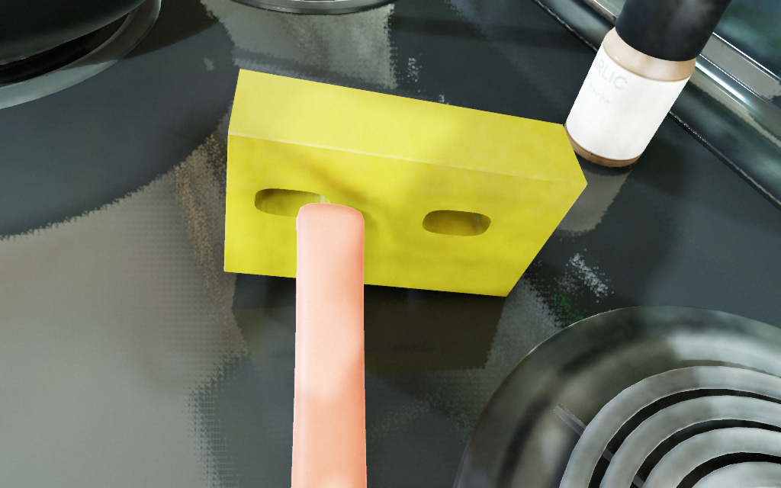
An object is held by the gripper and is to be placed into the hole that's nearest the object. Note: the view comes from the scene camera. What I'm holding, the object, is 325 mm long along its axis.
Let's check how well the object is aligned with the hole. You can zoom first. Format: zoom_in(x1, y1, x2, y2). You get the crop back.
zoom_in(110, 90, 420, 400)
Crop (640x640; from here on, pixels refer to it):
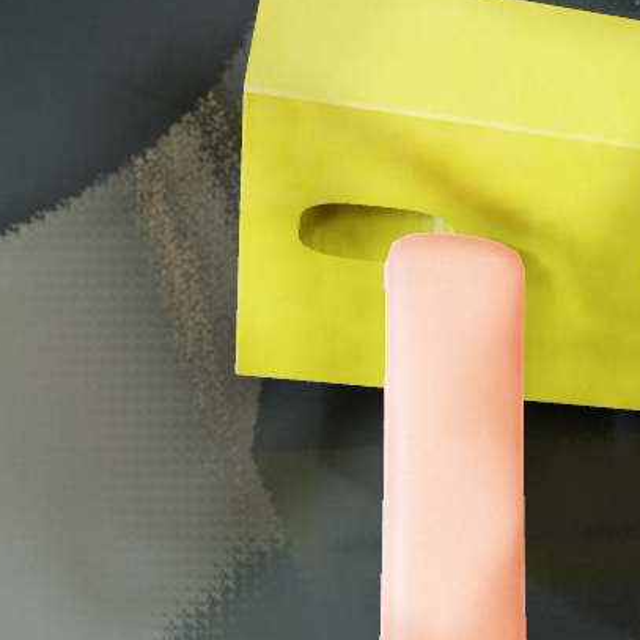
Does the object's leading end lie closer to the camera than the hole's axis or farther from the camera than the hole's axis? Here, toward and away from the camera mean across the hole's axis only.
Closer
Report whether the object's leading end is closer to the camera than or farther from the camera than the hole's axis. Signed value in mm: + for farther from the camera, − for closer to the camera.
-4.6
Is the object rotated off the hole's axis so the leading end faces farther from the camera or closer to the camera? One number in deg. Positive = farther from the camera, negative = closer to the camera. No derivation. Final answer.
+3
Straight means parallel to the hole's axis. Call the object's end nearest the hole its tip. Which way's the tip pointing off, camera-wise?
Away from the camera.
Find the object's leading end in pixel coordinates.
(456, 244)
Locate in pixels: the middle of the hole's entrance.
(376, 234)
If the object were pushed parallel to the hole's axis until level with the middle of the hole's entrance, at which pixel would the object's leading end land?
(456, 217)
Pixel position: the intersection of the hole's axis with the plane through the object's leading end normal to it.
(374, 261)
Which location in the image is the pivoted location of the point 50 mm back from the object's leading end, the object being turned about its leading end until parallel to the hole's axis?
(455, 549)
